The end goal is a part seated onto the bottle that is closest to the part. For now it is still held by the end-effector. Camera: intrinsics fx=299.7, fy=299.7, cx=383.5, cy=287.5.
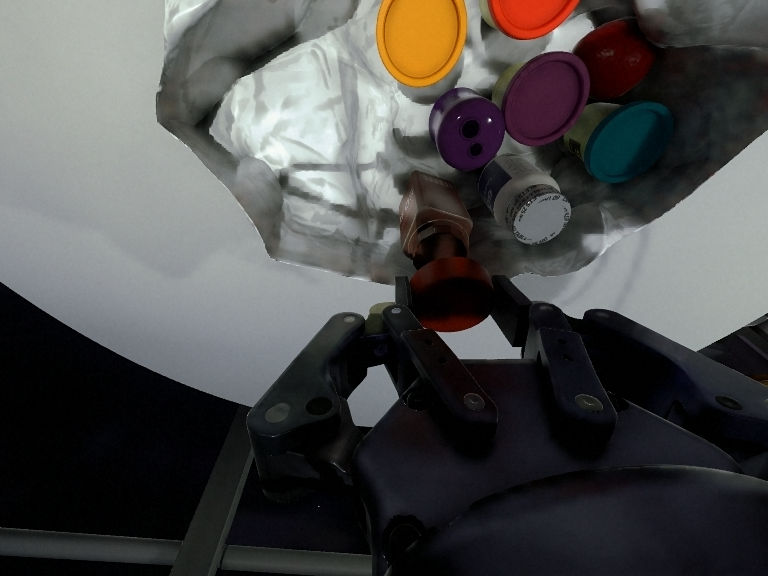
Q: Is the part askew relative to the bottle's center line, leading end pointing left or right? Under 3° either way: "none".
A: none
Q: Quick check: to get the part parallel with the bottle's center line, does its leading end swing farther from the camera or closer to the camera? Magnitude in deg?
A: farther, 5°
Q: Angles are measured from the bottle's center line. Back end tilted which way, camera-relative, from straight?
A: Away from the camera.
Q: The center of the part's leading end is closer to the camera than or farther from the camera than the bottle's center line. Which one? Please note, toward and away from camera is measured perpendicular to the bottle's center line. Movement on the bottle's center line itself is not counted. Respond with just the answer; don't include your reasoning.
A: closer
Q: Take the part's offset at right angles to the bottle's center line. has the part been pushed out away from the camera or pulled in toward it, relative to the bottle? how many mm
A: pulled in toward the camera, 8 mm
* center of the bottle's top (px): [440, 257]
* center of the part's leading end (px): [448, 288]
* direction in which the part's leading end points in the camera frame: [0.01, -0.69, 0.72]
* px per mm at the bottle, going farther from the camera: 1.2
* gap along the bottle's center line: 42 mm
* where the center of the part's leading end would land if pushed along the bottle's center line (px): [438, 248]
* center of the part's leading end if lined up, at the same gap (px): [451, 298]
